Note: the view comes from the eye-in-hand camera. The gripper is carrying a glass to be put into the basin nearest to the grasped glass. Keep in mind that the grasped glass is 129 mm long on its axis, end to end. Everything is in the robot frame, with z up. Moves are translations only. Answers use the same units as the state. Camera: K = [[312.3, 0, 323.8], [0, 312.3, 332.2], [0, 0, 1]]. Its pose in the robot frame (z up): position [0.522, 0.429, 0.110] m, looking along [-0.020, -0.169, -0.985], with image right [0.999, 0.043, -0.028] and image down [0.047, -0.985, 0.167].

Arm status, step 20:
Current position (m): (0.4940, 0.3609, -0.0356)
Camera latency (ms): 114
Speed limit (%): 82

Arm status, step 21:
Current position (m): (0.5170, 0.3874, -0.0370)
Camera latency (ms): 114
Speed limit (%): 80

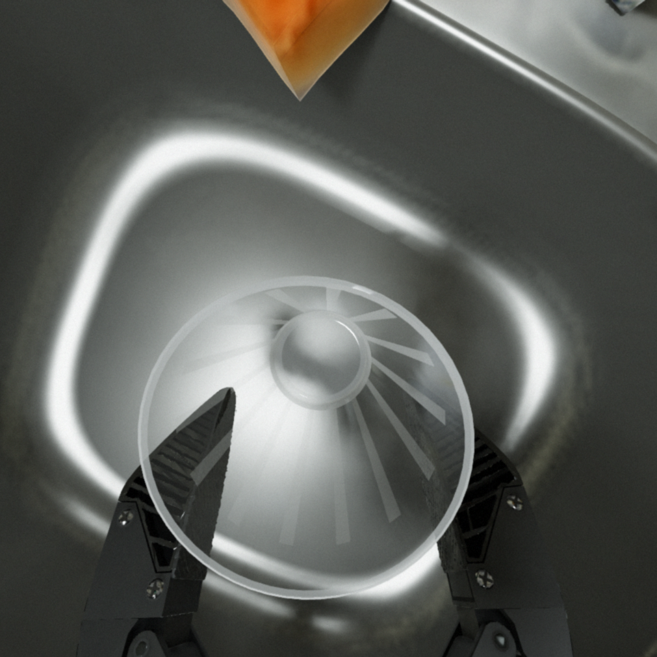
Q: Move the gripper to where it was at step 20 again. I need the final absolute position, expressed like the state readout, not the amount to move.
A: (0.4940, 0.3609, -0.0356)
